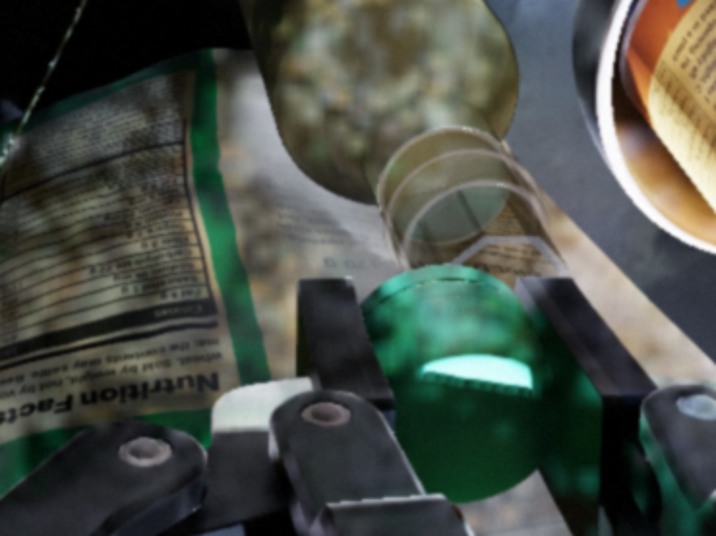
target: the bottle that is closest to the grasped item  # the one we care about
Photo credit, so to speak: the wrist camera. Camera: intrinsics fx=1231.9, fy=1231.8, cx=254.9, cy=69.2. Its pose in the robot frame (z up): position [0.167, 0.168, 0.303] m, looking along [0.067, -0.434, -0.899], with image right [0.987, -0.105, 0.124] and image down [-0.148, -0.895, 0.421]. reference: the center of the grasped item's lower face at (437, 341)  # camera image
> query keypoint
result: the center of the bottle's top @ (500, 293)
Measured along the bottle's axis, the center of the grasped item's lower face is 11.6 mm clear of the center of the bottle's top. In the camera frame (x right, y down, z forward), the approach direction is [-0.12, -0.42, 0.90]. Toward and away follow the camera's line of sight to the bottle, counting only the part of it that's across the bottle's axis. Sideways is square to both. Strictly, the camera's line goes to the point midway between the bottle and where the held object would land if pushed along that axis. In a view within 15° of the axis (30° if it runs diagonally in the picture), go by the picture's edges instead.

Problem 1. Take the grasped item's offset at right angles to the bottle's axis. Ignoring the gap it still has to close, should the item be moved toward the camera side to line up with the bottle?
No

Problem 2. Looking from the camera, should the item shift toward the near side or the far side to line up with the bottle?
Far side

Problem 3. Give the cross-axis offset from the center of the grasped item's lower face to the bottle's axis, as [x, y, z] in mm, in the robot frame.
[12.4, -2.8, 0.0]

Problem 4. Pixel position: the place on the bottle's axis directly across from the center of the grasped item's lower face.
(526, 342)

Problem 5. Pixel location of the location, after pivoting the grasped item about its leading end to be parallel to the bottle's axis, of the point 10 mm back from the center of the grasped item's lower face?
(457, 389)

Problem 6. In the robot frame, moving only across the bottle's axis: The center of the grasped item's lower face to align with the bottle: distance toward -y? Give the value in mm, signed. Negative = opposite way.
2.8

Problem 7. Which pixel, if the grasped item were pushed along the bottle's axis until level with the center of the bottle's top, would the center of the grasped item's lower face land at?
(416, 291)

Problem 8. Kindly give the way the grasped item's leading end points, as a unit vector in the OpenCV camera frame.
[-0.05, -0.43, 0.90]

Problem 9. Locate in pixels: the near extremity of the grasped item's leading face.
(403, 271)

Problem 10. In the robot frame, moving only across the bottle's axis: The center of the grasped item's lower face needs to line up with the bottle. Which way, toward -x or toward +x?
+x

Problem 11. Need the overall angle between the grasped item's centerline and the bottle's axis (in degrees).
5
